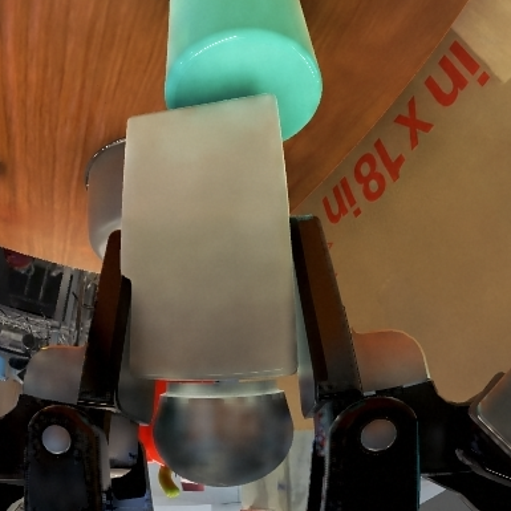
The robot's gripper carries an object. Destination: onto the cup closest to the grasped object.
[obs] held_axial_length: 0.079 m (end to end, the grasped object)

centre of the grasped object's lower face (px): [214, 148]
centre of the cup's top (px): [245, 102]
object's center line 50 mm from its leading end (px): [220, 348]
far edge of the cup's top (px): [245, 154]
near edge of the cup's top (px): [243, 33]
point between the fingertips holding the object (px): [218, 247]
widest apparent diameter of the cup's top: 157 px
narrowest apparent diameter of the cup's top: 119 px
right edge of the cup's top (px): [322, 98]
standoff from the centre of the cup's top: 0.0024 m
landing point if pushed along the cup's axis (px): [214, 141]
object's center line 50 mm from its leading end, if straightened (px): [216, 346]

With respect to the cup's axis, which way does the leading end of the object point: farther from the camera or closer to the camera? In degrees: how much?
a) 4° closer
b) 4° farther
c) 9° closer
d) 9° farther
a

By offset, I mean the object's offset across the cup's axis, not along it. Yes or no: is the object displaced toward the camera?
No

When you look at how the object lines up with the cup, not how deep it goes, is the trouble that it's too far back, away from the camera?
Yes

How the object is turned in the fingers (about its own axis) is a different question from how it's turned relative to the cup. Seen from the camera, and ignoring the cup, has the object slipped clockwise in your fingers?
No

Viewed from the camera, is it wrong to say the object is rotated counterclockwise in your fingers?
No

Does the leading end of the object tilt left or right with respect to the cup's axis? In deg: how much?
left, 1°

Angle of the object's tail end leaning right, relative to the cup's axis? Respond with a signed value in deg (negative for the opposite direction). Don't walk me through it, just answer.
1

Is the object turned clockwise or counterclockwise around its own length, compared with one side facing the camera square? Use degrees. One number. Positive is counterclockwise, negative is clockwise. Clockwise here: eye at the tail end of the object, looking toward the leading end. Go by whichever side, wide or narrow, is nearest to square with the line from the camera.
11
